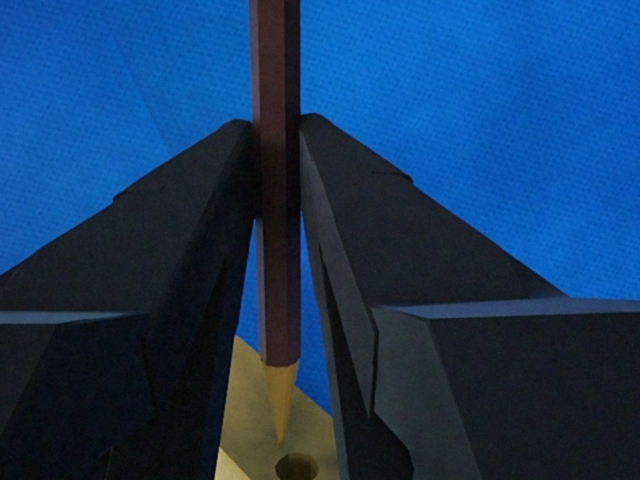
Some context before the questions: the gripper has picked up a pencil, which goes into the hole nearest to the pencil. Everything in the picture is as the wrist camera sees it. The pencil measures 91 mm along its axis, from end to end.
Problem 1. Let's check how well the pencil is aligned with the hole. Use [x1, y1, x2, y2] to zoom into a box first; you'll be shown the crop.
[170, 250, 400, 480]
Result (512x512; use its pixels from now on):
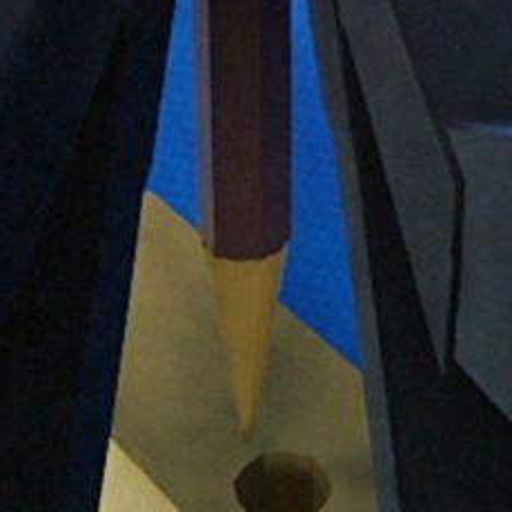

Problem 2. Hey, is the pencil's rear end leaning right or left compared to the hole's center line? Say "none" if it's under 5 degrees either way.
none

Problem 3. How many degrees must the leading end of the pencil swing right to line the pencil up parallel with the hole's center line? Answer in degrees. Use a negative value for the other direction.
0

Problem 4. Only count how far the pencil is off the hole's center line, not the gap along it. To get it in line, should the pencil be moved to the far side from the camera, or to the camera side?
To the camera side, 2.2 mm.

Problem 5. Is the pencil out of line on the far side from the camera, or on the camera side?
On the far side from the camera, 2.2 mm.

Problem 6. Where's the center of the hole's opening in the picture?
[282, 487]

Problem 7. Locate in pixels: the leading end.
[247, 442]

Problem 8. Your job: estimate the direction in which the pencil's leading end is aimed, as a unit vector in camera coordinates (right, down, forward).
[-0.01, 0.90, 0.43]

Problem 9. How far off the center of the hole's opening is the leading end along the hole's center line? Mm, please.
2.9 mm

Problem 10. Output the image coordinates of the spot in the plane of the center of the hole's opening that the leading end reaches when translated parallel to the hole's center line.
[248, 467]
